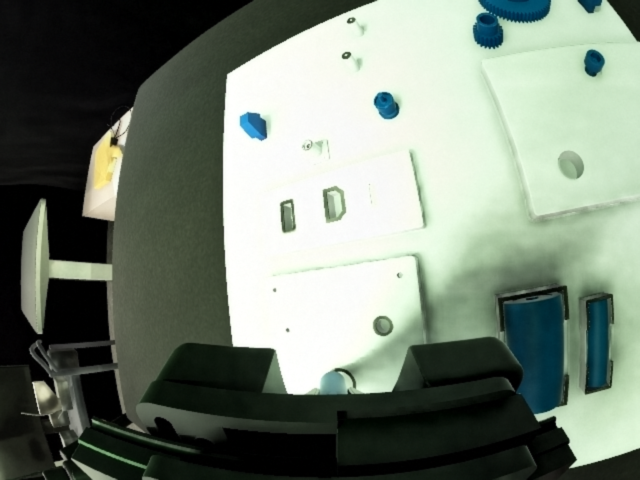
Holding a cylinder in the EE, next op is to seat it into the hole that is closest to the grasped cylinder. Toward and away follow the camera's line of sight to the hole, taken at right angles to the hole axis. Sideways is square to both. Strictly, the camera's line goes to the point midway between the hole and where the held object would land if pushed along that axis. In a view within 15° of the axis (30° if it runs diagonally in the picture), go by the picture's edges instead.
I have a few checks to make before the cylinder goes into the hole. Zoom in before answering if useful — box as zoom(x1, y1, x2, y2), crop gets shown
zoom(270, 320, 370, 420)
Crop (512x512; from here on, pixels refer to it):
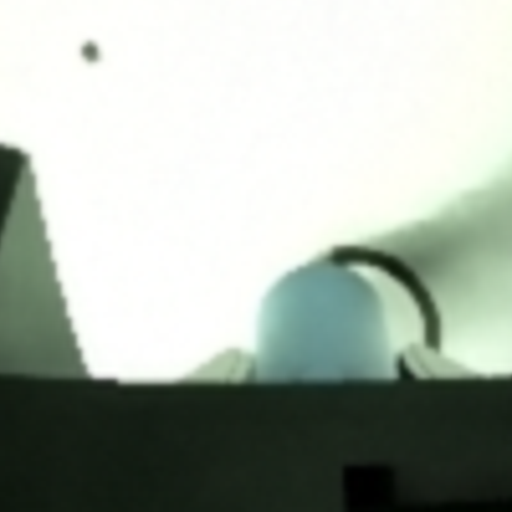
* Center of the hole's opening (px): (362,326)
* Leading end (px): (321,322)
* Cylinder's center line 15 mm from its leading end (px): (322,358)
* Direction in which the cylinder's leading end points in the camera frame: [0.03, 0.20, 0.98]
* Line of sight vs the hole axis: 32°
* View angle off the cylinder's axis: 16°
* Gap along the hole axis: 8 mm
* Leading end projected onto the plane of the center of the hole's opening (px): (347,303)

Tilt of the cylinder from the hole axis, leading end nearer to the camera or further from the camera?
Further

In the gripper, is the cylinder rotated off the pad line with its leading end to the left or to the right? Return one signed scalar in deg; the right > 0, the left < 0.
0

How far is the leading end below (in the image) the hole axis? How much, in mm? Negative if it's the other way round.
-3

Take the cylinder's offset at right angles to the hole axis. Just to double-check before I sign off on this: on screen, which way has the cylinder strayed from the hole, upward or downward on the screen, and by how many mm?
Upward, 3 mm
